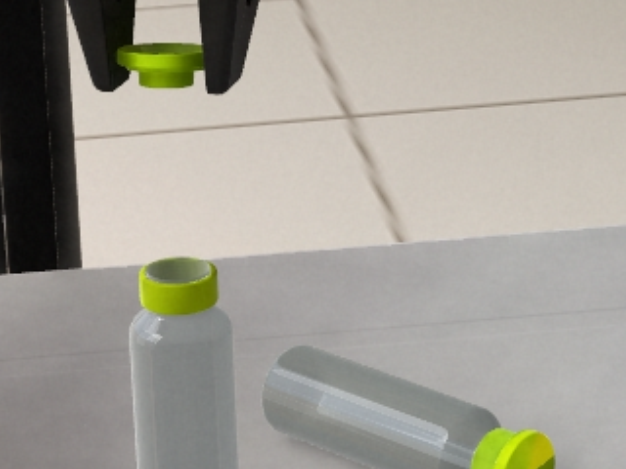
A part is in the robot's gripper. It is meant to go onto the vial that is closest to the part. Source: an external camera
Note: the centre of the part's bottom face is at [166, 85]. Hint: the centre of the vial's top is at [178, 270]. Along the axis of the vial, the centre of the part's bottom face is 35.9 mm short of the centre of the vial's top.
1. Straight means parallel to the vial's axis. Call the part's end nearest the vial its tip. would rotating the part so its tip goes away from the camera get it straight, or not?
yes

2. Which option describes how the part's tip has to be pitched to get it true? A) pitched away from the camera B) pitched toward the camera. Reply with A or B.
A

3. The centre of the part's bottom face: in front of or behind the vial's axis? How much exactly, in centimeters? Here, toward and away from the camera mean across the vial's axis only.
0.27 cm in front

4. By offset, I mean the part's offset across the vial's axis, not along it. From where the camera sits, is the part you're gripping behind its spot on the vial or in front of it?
In front

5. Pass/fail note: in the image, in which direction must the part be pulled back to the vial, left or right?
Right

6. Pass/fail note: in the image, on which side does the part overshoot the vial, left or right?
Left

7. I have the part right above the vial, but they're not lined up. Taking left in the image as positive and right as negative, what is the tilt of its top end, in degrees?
-2°

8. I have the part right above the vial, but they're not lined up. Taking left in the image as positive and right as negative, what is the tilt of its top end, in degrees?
-2°

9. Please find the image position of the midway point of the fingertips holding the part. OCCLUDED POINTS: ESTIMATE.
[167, 88]

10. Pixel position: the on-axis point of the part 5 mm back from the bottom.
[166, 56]

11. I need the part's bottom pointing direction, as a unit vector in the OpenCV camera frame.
[0.00, 0.98, 0.21]

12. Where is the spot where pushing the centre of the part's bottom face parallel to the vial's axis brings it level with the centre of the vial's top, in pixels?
[174, 276]

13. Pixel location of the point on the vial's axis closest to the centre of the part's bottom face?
[169, 80]

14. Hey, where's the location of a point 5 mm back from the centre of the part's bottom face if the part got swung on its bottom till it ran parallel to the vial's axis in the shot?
[165, 58]

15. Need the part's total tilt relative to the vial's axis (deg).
11
